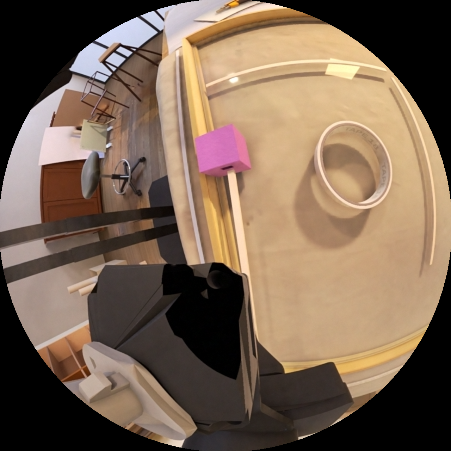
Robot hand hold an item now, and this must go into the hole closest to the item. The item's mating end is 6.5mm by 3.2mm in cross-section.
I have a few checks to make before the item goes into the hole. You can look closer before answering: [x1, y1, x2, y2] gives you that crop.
[180, 130, 280, 230]
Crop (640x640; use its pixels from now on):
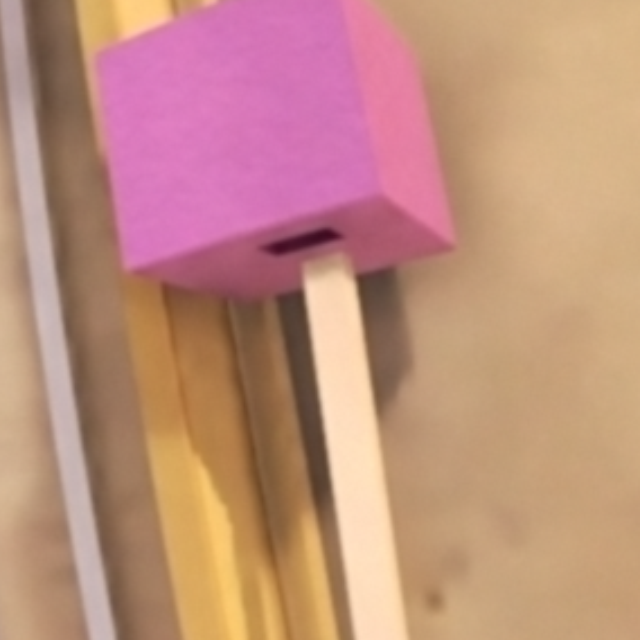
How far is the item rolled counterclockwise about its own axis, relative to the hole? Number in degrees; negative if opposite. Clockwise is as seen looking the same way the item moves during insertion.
1
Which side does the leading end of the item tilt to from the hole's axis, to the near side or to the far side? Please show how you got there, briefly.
If it were straight, the item would be seen about 76° from end-on
It's seen about 70° from end-on
Its back end leans 76 - 70 = 6° to the near side, so its leading end points to the far side
=> far side
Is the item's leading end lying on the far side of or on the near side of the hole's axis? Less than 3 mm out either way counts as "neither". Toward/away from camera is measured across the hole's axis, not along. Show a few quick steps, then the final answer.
Leading end at x=325, y=259, hole at x=301, y=242
Gap along the axis ≈ 4.2 mm
Pushed straight in, it lands at x=320, y=229
Its miss has a component of 9.6 px to the near side
Scale that way ≈ 2.01 px/mm
Offset = 9.6 / 2.01 = 4.8 mm
=> near side
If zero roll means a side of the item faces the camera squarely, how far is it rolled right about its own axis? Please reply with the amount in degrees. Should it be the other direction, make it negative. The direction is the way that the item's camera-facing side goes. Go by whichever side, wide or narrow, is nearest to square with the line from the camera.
-20
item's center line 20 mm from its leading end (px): x=353, y=406
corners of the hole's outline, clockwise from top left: x=253, y=247, x=327, y=226, x=347, y=237, x=276, y=256
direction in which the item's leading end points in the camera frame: [-0.17, -0.99, 0.01]
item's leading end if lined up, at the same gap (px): x=306, y=271
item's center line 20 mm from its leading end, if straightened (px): x=352, y=408
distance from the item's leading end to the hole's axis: 5.5 mm
